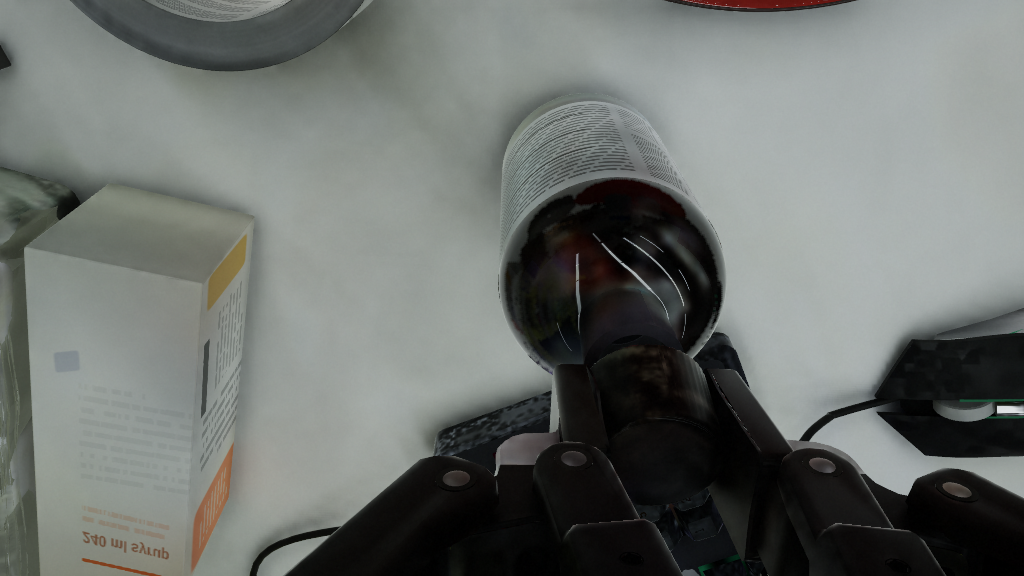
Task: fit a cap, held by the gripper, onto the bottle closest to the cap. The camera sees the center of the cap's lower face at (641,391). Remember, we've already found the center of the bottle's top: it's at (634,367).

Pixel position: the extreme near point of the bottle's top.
(623,324)
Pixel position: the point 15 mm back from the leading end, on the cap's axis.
(652,444)
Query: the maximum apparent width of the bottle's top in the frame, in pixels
102
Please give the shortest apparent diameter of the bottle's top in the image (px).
84
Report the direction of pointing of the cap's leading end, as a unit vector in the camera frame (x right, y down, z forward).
[-0.01, -0.59, 0.80]
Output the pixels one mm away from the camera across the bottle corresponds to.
3.8
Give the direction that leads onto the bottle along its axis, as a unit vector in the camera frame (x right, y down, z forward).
[-0.01, -0.46, 0.89]
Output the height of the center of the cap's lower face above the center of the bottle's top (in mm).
5.5
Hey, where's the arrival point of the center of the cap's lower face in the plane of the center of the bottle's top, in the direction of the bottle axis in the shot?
(637,376)
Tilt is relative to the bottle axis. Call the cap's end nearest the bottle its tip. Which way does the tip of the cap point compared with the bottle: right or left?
Right
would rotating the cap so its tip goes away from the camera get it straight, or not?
yes
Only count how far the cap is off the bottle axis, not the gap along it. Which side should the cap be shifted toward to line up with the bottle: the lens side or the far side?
the lens side
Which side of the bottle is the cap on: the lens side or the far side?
the far side
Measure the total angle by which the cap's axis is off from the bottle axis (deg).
9
